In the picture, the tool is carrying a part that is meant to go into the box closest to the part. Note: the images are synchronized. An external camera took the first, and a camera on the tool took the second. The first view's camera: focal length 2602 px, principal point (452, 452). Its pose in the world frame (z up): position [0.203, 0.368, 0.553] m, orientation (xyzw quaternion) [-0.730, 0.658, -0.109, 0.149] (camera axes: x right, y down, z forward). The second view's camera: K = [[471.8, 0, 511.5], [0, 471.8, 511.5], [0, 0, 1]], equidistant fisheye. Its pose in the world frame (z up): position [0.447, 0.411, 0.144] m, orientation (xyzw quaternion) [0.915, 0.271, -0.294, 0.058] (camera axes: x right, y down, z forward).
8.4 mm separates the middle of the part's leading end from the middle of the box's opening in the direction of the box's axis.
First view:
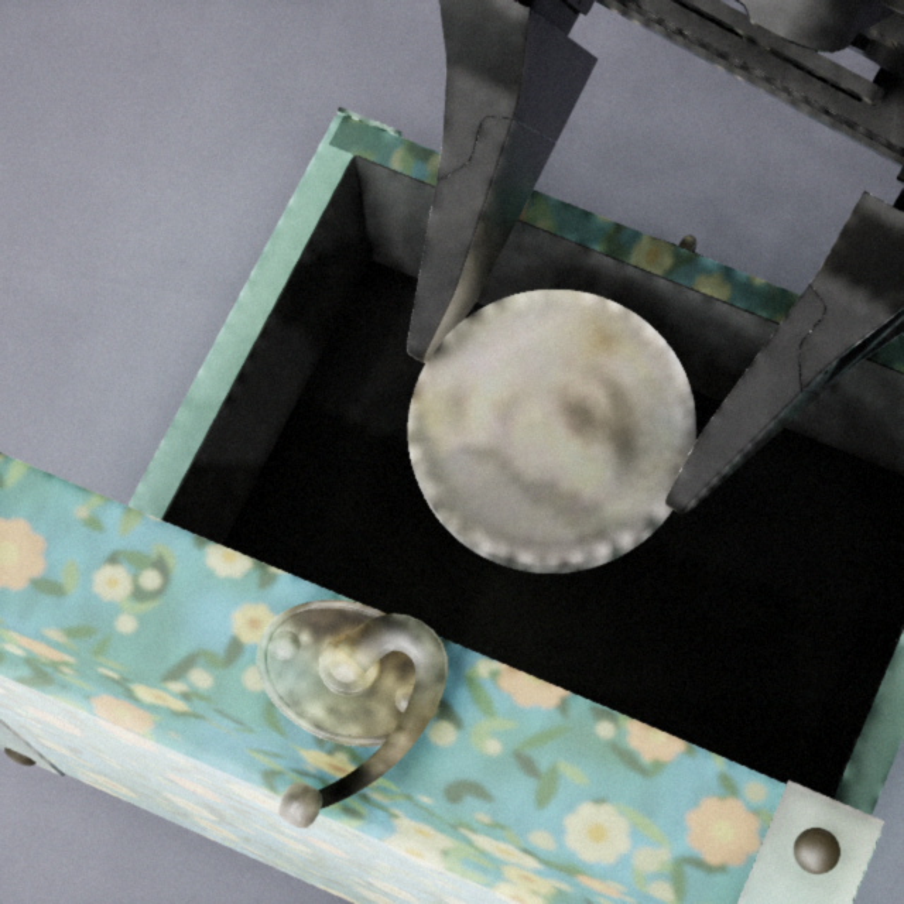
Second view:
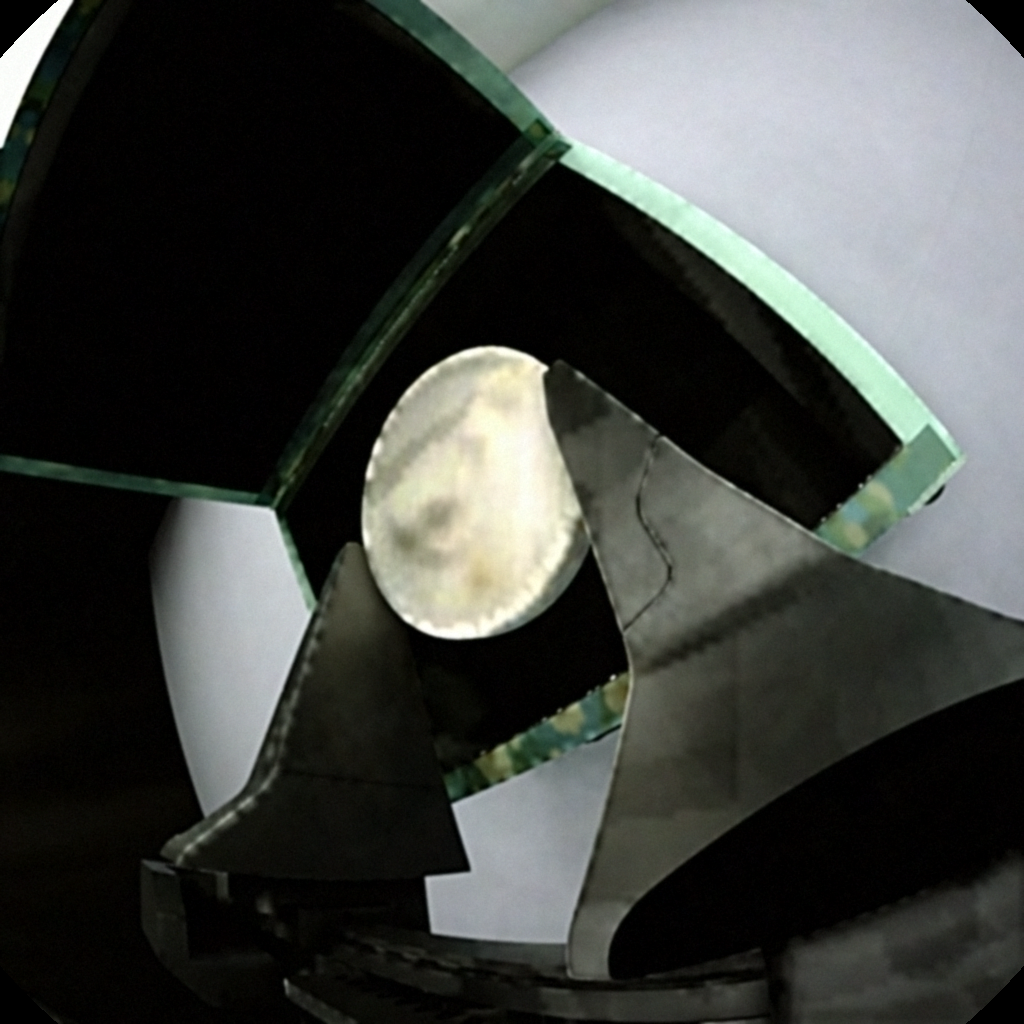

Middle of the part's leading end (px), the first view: (553, 437)
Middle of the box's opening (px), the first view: (565, 493)
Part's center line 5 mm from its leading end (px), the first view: (551, 429)
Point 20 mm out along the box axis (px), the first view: (565, 458)
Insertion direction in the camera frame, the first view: [0.04, 0.36, 0.93]
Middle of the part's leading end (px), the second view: (478, 493)
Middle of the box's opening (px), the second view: (470, 489)
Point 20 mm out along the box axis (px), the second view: (406, 480)
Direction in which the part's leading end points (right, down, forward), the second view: [0.60, 0.15, 0.78]
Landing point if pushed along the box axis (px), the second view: (502, 497)
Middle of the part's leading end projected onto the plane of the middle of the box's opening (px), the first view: (553, 452)
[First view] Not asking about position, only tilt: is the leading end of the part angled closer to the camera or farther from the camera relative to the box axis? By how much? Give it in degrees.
Farther, 5°
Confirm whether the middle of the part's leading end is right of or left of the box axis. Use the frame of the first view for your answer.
Left
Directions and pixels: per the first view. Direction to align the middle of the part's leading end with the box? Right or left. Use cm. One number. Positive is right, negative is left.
+0.2
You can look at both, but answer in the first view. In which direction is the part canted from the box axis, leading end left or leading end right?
Right
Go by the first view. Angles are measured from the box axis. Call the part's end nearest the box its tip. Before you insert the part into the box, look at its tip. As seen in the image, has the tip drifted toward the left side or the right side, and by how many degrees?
The right side, 4 degrees
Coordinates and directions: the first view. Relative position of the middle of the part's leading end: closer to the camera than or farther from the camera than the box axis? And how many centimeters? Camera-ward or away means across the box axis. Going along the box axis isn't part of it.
Farther, 0.9 cm
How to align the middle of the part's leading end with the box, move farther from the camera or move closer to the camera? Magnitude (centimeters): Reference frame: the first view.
Closer, 0.9 cm
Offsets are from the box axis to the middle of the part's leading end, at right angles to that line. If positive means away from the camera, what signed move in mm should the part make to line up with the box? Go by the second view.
+9 mm
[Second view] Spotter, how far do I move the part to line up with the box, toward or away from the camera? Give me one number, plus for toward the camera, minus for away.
-9 mm
